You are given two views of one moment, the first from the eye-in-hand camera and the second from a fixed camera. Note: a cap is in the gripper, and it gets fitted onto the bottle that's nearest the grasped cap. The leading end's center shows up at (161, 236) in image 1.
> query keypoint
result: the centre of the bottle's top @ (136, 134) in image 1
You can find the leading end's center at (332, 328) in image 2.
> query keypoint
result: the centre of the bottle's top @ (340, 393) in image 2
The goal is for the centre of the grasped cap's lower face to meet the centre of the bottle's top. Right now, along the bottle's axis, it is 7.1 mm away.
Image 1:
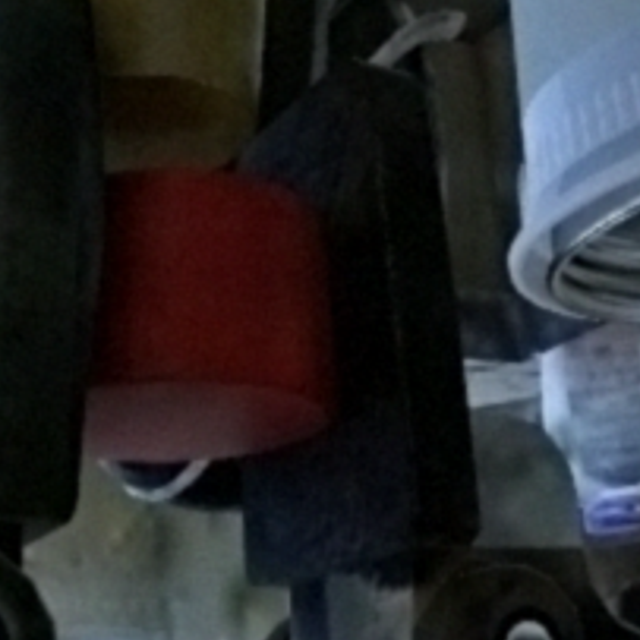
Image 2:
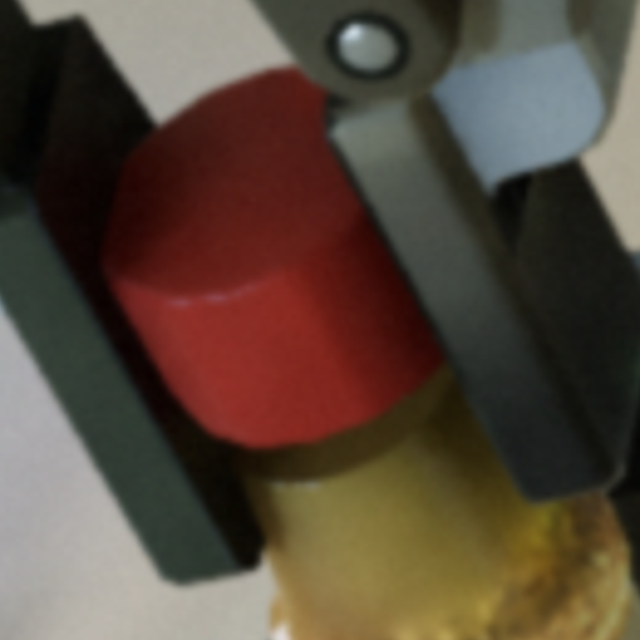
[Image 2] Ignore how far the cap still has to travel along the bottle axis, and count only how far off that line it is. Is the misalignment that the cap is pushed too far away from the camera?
No

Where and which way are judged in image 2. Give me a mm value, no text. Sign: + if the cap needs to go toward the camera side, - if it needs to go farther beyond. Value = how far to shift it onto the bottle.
-3

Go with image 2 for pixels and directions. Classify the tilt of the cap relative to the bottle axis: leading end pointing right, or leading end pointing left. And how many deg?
0°
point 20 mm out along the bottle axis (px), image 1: (139, 395)
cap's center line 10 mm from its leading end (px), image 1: (163, 365)
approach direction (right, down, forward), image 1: [-0.02, -0.86, 0.51]
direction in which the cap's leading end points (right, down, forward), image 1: [-0.01, -0.85, 0.53]
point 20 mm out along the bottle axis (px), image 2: (227, 188)
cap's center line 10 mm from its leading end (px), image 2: (274, 224)
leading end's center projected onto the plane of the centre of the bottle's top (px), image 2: (371, 400)
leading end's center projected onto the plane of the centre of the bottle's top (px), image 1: (159, 149)
